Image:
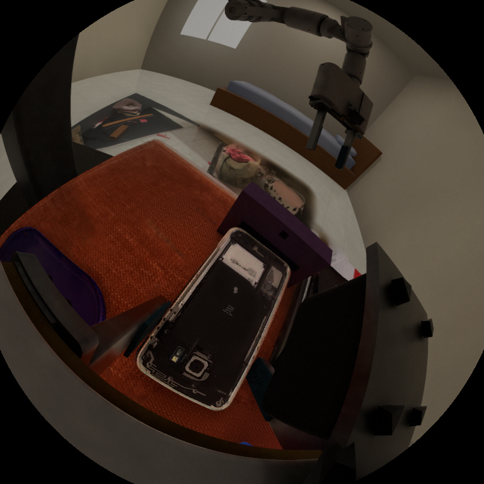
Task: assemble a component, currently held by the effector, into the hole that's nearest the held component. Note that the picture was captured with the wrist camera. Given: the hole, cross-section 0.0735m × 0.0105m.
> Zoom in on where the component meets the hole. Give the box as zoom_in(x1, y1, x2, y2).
zoom_in(60, 180, 360, 480)
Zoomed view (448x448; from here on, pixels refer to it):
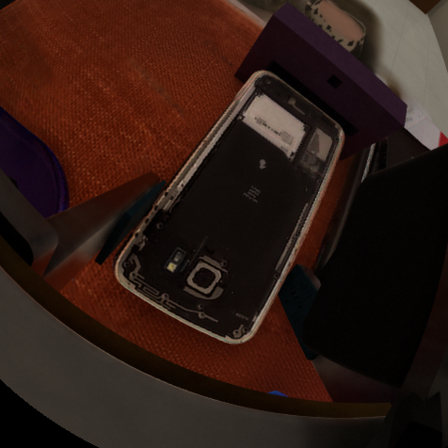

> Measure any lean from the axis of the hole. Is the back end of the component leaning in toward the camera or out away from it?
away

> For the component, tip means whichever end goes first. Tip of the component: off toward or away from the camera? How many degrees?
Toward, 2.9°
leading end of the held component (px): (303, 101)
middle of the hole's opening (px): (313, 100)
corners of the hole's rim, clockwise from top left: (272, 59), (360, 131), (349, 137), (265, 68)
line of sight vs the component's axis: 48.8°
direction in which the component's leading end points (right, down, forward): [0.44, -0.64, 0.63]
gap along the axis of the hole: 3.1 mm
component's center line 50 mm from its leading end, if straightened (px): (268, 160)
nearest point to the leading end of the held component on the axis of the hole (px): (311, 103)
